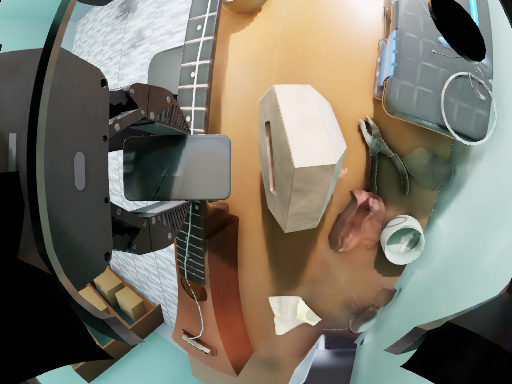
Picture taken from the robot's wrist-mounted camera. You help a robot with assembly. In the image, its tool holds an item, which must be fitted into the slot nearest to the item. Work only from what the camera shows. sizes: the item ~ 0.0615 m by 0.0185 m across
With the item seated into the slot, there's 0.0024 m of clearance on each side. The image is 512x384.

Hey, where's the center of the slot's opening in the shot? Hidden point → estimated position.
[270, 158]
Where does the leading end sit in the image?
[230, 167]
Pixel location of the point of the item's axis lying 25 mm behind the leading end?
[204, 167]
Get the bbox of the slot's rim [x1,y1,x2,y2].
[264, 120, 276, 196]
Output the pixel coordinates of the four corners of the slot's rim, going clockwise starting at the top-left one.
[264, 122], [270, 120], [276, 196], [270, 190]
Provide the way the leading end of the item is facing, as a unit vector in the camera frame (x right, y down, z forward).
[0.98, -0.01, 0.21]
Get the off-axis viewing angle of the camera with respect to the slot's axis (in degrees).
78°
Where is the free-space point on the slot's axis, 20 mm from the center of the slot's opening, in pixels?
[248, 160]
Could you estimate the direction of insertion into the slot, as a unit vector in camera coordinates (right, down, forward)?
[0.98, -0.12, 0.13]
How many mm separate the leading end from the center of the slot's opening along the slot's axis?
35.9 mm
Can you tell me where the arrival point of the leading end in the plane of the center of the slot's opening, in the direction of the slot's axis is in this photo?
[266, 163]
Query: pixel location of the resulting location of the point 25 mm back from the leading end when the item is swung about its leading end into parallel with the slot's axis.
[204, 170]
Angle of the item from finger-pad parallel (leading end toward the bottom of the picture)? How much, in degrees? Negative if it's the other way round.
1
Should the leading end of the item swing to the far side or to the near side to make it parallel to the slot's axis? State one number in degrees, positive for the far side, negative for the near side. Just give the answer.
-4
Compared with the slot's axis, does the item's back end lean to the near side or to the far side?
near side
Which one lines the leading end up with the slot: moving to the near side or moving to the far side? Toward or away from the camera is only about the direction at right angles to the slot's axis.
near side
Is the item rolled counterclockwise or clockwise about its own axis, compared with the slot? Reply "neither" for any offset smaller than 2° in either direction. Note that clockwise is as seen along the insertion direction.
counterclockwise
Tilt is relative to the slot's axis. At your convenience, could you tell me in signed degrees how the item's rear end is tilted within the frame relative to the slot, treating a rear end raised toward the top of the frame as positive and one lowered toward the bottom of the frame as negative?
+7°
